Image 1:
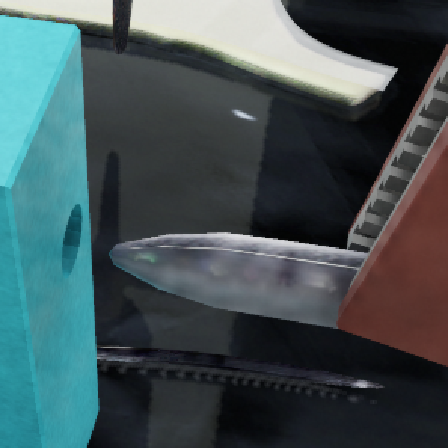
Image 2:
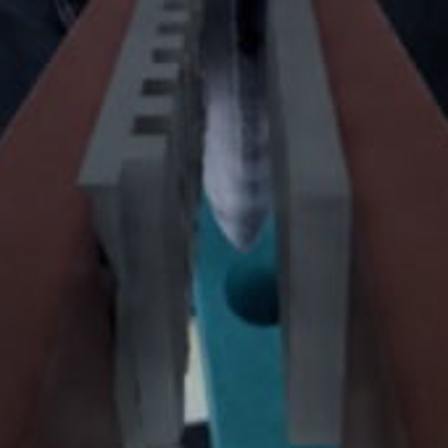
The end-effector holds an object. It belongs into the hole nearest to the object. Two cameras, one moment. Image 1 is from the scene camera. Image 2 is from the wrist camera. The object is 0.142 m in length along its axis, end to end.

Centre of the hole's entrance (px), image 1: [72, 241]
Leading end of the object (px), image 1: [108, 253]
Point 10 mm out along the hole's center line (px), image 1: [140, 254]
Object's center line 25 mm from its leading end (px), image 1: [283, 282]
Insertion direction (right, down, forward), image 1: [-0.94, -0.20, 0.27]
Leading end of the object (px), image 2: [245, 247]
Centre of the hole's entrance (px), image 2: [261, 288]
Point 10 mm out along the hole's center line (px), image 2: [261, 242]
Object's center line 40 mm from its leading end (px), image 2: [237, 21]
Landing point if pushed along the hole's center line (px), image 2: [245, 269]
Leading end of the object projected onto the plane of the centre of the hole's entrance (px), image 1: [76, 247]
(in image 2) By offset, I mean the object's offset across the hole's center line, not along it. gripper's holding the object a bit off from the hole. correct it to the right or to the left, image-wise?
to the right
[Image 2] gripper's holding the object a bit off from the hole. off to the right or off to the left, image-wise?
to the left
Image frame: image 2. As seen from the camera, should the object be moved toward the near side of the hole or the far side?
near
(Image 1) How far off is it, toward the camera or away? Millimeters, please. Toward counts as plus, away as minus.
-3.7 mm
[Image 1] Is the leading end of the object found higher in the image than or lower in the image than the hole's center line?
Lower
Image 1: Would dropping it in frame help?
No
